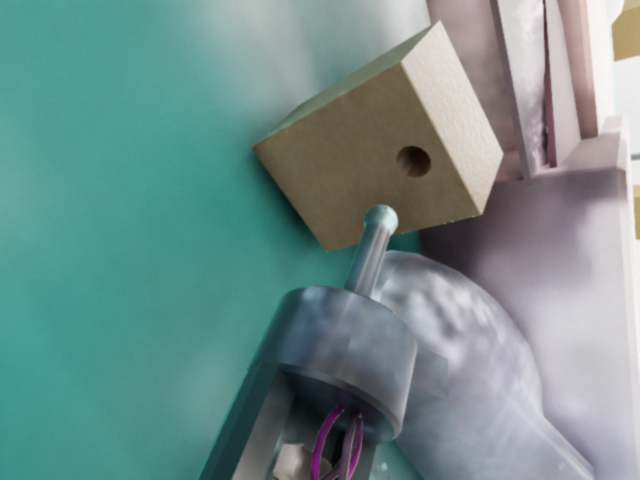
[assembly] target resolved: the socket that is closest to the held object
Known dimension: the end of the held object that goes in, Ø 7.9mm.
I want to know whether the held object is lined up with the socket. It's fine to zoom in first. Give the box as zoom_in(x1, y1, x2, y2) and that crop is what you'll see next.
zoom_in(260, 100, 500, 340)
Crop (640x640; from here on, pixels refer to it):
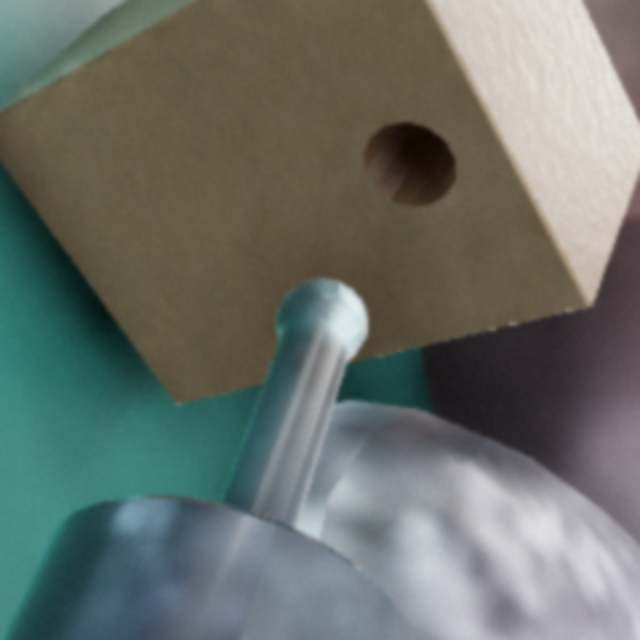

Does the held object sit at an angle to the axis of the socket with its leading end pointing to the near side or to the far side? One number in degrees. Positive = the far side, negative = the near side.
-2

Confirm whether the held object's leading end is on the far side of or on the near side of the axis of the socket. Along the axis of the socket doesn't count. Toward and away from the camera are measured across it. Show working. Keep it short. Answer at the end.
Leading end at (331, 294), socket at (408, 165)
Gap along the axis ≈ 20.9 mm
Pushed straight in, it lands at (405, 172)
Its miss has a component of 7.7 px to the far side
Scale that way ≈ 8.56 px/mm
Offset = 7.7 / 8.56 = 0.9 mm
Answer: far side

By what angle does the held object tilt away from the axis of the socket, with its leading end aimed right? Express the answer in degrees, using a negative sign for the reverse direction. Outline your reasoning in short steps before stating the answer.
Leading end at (331, 294)
30 mm back along its center line: (237, 578)
If it were straight, that would be at (180, 540)
The difference has a component of 68.9 px right
At about 14.25 px/mm, that's 68.9 / 14.25 = 4.8 mm
Its tail end leans asin(4.8 / 30) = 9° that way, so its leading end points left
Answer: -9

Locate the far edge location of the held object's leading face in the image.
(317, 316)

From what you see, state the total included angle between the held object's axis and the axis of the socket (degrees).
9
